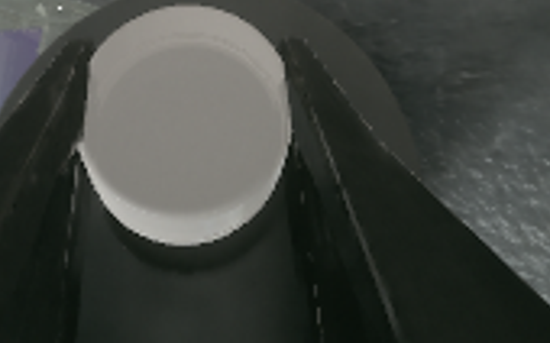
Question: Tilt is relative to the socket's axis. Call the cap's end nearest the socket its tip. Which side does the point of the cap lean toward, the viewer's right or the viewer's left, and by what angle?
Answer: The viewer's left, 4.5°
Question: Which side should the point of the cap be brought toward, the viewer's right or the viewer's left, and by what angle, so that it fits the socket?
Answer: The viewer's right, 4.5°
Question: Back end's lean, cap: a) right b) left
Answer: a
